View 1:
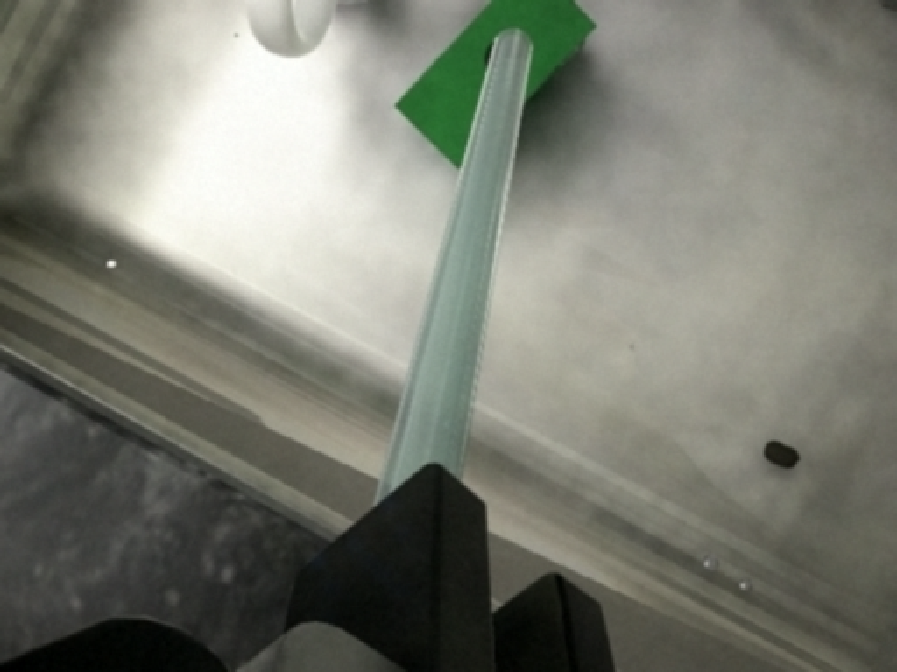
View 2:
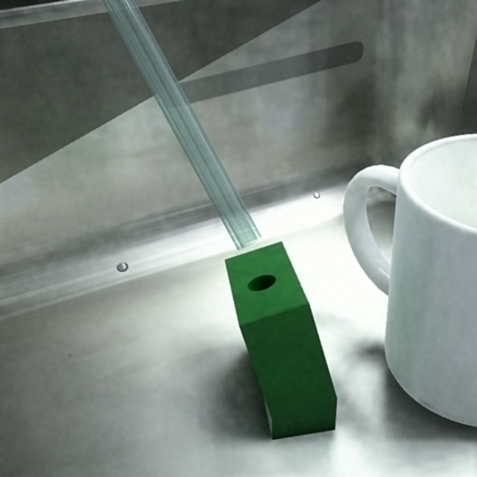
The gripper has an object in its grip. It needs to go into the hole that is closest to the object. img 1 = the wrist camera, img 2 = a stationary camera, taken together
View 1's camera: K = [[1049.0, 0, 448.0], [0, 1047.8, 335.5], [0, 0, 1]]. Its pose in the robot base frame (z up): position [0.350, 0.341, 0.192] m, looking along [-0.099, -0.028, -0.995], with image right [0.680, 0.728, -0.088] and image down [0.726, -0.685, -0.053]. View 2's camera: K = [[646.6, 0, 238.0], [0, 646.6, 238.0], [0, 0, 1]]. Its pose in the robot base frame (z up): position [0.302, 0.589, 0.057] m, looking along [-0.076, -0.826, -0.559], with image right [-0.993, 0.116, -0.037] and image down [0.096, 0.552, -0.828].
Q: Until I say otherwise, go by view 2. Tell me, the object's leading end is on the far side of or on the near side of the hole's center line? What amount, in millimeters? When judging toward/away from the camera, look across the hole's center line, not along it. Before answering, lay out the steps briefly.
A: Leading end at (249, 243), hole at (261, 282)
Gap along the axis ≈ 18.8 mm
Pushed straight in, it lands at (263, 287)
Its miss has a component of 4.7 px to the near side
Scale that way ≈ 1.26 px/mm
Offset = 4.7 / 1.26 = 3.7 mm
Answer: Near side, 3.7 mm

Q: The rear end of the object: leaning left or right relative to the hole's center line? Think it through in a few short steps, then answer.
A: Leading end at (249, 243)
50 mm back along its center line: (183, 120)
If it were straight, that would be at (207, 113)
The difference has a component of 26.5 px left
At about 2.92 px/mm, that's 26.5 / 2.92 = 9.1 mm
Its rear end leans asin(9.1 / 50) = 10° that way, so its leading end points right
Answer: Left

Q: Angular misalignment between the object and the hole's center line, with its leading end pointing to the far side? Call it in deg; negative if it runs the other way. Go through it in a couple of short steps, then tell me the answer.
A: If it were straight, the object would be seen about 66° from end-on
It's seen about 82° from end-on
Its rear end leans 82 - 66 = 16° to the far side, so its leading end points to the near side
Answer: -16
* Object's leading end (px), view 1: (513, 47)
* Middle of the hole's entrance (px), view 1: (504, 59)
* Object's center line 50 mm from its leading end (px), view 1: (497, 118)
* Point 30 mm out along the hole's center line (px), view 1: (503, 58)
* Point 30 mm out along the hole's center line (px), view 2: (239, 212)
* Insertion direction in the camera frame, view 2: [0.29, 0.87, 0.40]
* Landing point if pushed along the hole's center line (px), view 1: (512, 48)

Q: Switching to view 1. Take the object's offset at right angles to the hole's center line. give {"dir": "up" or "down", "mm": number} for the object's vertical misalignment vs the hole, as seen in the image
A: {"dir": "up", "mm": 2.9}

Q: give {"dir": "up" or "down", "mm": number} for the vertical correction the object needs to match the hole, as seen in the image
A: {"dir": "down", "mm": 2.9}
